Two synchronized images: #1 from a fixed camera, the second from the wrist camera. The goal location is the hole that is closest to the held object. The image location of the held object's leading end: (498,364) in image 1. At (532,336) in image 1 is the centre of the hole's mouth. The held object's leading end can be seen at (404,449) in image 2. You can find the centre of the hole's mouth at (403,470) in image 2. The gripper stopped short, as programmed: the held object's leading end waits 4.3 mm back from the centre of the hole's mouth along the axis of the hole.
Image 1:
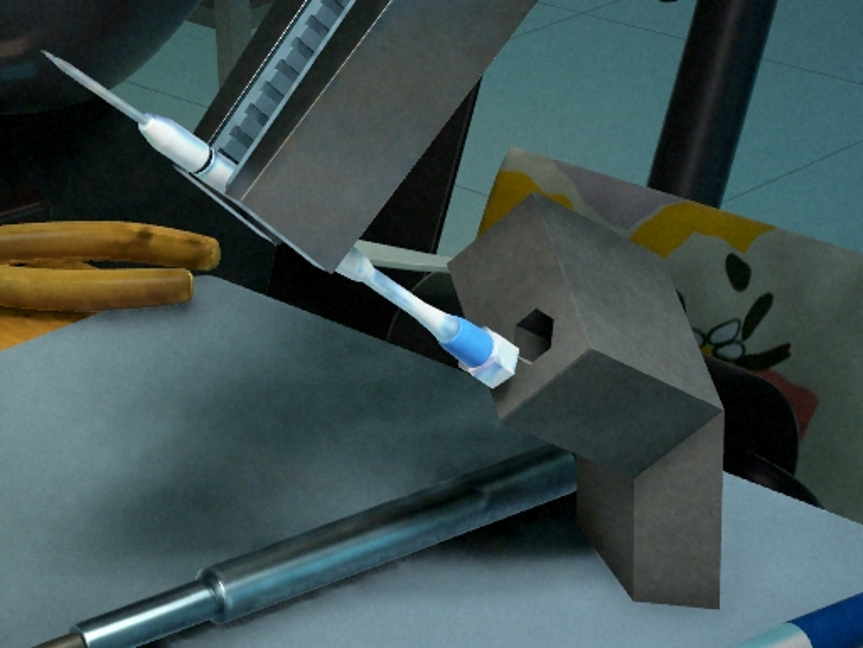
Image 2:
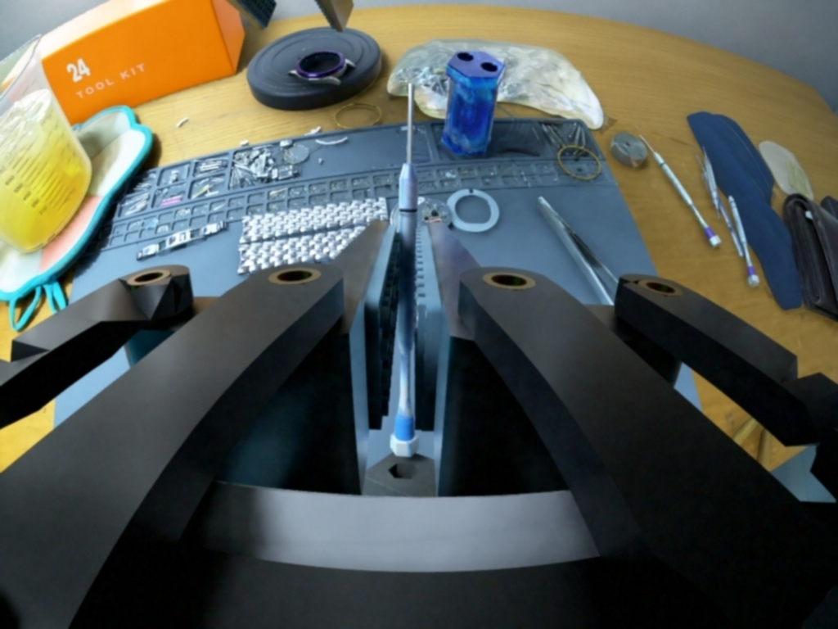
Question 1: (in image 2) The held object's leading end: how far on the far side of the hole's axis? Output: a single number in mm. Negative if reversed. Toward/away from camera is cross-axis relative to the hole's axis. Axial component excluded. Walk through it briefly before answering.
Image 2: leading end at (404,449), hole at (403,470)
Image 1: leading end at (498,364), hole at (532,336)
Let g be the gap along the axis, d the offset away from image 2's camera, and s the offset to the right in image 2
s ≈ 0.2 mm
In image 2 it looks 7.5 mm out along the axis: 0.83 g + 0.56 d = 7.5
In image 1 it looks 6.9 mm across the axis (down is positive): 1.0 d - 0.02 s = 6.9
Solving: g = 4.4 mm, d = 6.9 mm
So: +6.9
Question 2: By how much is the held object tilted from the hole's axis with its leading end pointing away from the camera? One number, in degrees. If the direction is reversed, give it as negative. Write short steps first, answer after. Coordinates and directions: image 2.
Leading end at (404,449)
50 mm back along its center line: (406,309)
If it were straight, that would be at (407,303)
The difference has a component of 4.2 px toward the camera
At about 0.64 px/mm, that's 4.2 / 0.64 = 6.6 mm
Its rear end leans asin(6.6 / 50) = 8° that way, so its leading end points away from the camera
So: +8
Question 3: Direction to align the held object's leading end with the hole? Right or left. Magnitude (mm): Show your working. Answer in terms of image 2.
Leading end at (404,449), hole at (403,470)
Gap along the axis ≈ 4.3 mm
Pushed straight in, it lands at (404,459)
Its miss has a component of 0.7 px right
Scale that way ≈ 2.98 px/mm
Offset = 0.7 / 2.98 = 0.2 mm
So: Left, 0.2 mm
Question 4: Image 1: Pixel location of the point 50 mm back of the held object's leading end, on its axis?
(315,238)
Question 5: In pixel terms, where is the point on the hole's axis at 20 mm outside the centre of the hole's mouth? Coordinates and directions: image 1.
(456,301)
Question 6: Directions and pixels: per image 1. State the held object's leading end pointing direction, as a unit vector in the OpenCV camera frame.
[0.61, 0.42, 0.67]
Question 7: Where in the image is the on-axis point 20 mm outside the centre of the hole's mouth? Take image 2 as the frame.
(404,417)
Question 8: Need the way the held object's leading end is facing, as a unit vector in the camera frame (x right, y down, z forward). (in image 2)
[-0.03, 0.94, 0.33]
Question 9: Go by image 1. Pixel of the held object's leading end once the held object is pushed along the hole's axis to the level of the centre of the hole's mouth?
(515,371)
